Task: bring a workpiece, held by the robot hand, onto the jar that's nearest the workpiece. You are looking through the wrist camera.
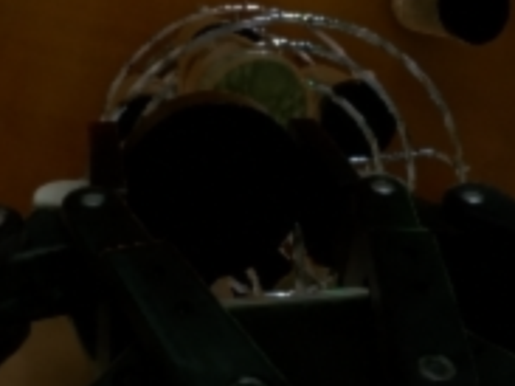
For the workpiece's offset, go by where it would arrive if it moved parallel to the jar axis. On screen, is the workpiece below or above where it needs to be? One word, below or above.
below
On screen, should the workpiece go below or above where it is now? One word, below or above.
above
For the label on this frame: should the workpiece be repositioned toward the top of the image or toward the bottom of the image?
Top
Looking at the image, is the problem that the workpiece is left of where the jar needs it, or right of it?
It's left of it.
